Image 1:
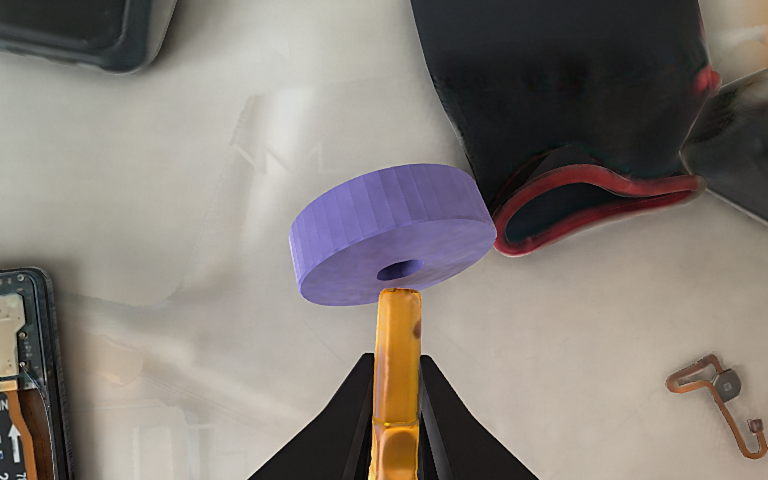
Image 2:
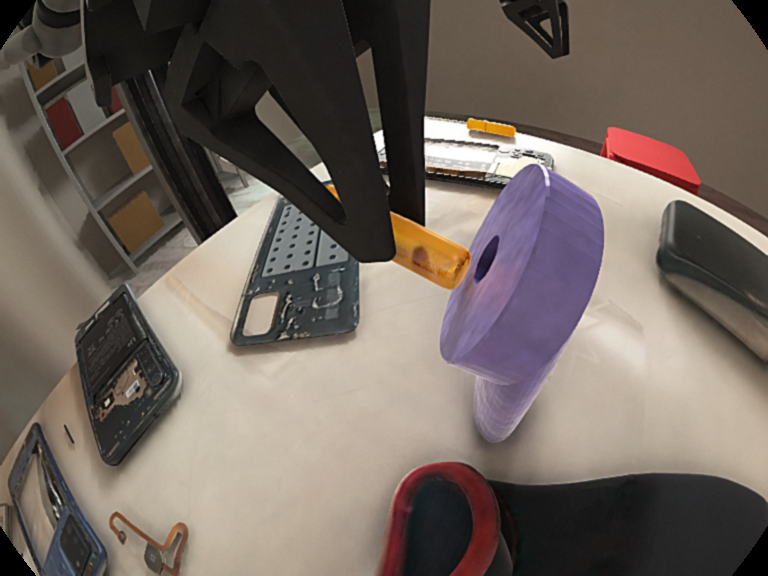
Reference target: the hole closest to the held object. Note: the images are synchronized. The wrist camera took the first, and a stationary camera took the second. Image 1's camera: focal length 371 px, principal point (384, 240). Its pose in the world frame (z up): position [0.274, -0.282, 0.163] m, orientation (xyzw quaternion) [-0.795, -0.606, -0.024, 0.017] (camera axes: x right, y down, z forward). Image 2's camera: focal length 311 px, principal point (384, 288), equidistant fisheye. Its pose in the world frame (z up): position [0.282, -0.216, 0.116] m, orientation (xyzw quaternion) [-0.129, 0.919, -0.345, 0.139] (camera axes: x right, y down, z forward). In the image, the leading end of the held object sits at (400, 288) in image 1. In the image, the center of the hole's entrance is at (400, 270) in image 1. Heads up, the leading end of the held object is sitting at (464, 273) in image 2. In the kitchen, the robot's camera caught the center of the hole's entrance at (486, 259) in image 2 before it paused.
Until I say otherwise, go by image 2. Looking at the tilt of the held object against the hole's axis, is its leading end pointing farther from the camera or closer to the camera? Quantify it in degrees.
23 degrees closer
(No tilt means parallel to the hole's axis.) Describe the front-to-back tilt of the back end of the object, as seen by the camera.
Leaning away from the camera
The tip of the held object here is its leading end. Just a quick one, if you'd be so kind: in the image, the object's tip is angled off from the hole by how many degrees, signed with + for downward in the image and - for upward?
+2°
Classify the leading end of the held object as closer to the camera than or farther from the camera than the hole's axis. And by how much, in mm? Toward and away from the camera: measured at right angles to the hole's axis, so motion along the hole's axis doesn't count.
6.2 mm farther
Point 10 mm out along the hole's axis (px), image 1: (410, 305)
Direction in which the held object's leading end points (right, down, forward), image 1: [0.05, -0.99, 0.16]
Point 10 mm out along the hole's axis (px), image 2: (450, 242)
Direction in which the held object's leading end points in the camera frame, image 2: [0.79, 0.47, -0.39]
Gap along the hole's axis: 2.5 mm
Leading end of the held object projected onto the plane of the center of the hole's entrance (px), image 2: (471, 276)
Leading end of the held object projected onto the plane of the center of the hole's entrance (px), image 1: (398, 280)
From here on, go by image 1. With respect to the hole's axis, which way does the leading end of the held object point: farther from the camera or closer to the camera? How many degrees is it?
14 degrees closer
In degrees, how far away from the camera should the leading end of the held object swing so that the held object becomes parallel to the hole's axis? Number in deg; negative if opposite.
14
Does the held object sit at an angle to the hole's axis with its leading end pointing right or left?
Right
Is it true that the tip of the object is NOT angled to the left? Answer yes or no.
yes
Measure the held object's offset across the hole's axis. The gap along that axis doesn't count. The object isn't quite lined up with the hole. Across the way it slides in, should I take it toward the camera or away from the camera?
toward
